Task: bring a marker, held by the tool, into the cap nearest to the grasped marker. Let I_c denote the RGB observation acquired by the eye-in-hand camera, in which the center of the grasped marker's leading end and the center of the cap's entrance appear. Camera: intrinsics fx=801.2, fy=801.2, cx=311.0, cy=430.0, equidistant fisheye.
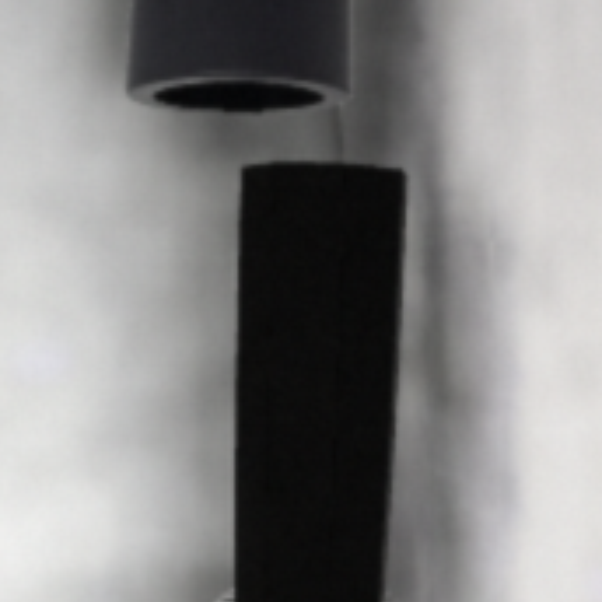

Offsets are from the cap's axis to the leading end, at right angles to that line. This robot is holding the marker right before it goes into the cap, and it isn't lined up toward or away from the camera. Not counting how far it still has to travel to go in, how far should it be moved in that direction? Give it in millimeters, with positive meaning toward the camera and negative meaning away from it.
-5.8 mm

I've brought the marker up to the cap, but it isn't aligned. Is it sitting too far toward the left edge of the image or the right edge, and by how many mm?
The right edge, 7.5 mm

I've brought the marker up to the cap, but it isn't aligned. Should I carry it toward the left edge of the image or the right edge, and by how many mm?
The left edge, 7.5 mm
